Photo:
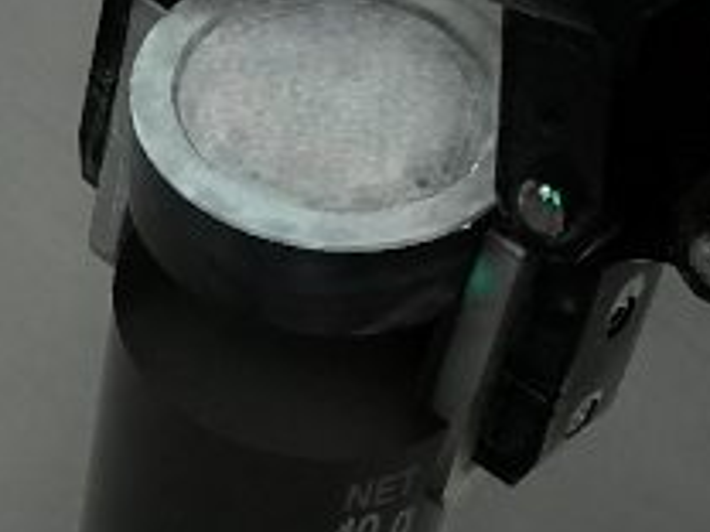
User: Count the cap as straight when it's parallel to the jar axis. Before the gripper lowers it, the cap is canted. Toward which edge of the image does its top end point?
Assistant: Left
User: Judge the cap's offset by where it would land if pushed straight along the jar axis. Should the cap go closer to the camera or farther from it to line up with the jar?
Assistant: Closer
